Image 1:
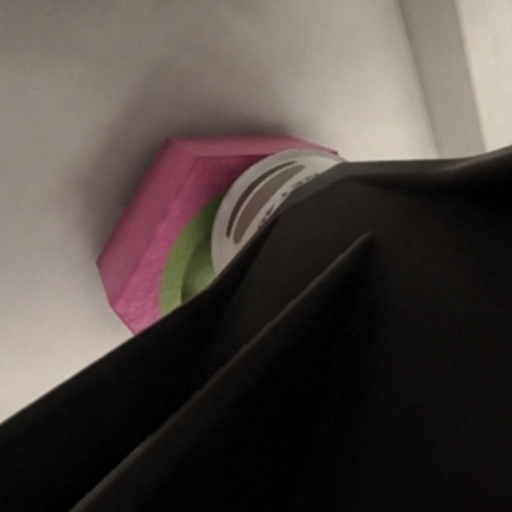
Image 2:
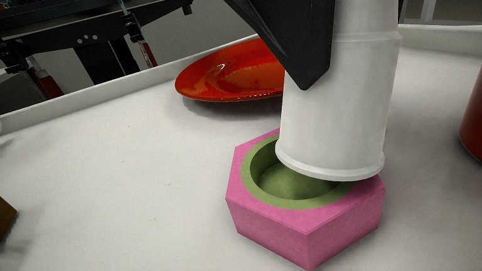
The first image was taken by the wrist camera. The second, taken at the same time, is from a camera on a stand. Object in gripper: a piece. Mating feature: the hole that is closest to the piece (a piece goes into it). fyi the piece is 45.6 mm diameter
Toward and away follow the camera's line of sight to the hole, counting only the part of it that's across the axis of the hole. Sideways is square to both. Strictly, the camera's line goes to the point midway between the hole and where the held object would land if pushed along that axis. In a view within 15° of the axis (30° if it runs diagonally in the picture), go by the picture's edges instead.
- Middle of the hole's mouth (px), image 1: [267, 278]
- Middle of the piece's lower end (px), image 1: [302, 239]
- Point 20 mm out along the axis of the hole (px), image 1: [305, 313]
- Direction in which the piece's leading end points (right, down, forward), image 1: [-0.35, -0.12, 0.93]
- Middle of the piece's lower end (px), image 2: [325, 152]
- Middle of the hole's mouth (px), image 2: [295, 162]
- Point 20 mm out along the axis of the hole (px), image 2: [292, 129]
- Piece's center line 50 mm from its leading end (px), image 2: [341, 32]
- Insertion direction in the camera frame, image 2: [0.21, 0.82, 0.54]
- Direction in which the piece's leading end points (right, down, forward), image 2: [0.04, 0.91, 0.40]
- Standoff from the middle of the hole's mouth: 8.5 mm
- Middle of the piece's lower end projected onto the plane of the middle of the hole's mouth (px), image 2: [325, 166]
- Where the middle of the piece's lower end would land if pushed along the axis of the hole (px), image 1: [286, 228]

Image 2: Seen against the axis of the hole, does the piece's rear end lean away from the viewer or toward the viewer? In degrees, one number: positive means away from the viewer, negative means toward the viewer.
12

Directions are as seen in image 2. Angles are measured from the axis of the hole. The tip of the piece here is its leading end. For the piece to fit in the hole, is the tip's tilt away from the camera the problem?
No

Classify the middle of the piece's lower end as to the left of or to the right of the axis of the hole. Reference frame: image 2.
Right

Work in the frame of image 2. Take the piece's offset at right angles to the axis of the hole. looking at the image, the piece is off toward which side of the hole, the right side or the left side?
the right side

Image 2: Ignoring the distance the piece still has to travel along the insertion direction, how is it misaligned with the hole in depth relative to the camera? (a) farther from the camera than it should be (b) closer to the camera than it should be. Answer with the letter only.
b

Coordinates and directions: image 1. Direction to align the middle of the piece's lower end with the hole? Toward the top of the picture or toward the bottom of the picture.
Down

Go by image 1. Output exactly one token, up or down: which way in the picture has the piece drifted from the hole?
up
